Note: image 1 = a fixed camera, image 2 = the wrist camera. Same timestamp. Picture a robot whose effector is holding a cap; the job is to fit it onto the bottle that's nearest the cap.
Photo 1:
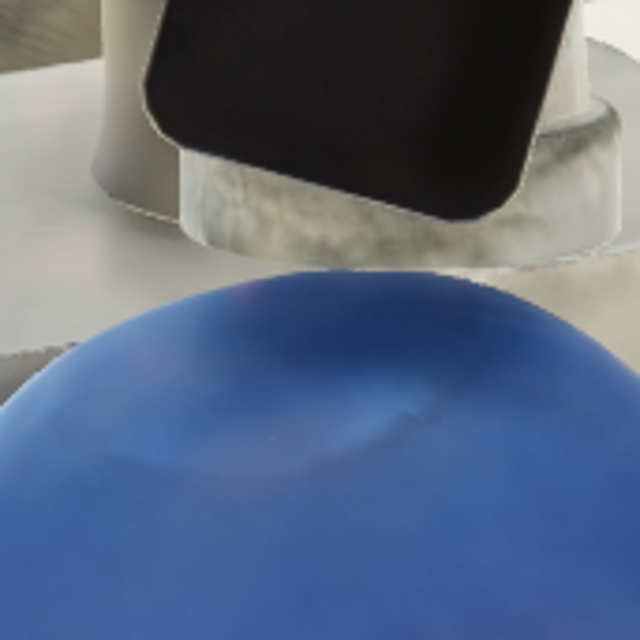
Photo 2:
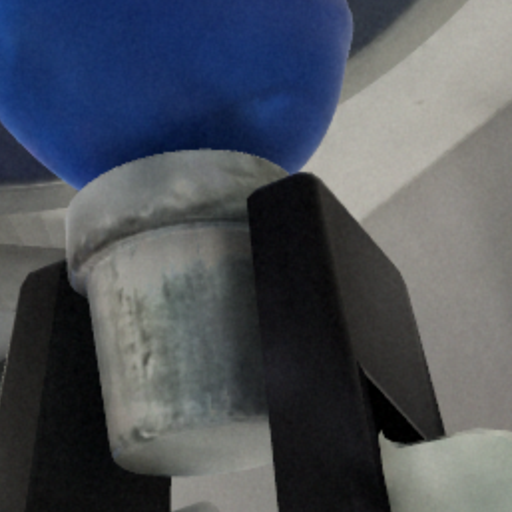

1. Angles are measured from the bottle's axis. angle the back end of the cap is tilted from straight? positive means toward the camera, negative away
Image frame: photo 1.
-8.5°
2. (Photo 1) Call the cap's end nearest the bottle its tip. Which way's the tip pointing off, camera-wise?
Toward the camera.
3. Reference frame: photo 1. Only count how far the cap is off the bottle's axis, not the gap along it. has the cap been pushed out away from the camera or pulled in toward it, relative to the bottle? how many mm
pushed out away from the camera, 2 mm
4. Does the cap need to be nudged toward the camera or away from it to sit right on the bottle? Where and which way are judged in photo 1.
Toward it
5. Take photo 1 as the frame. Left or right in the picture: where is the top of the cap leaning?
Right
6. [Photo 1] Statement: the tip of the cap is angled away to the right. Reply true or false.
false
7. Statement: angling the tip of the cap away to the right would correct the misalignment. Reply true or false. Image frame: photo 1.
true
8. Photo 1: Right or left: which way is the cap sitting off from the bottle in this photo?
right
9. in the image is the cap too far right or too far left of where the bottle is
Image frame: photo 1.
too far right
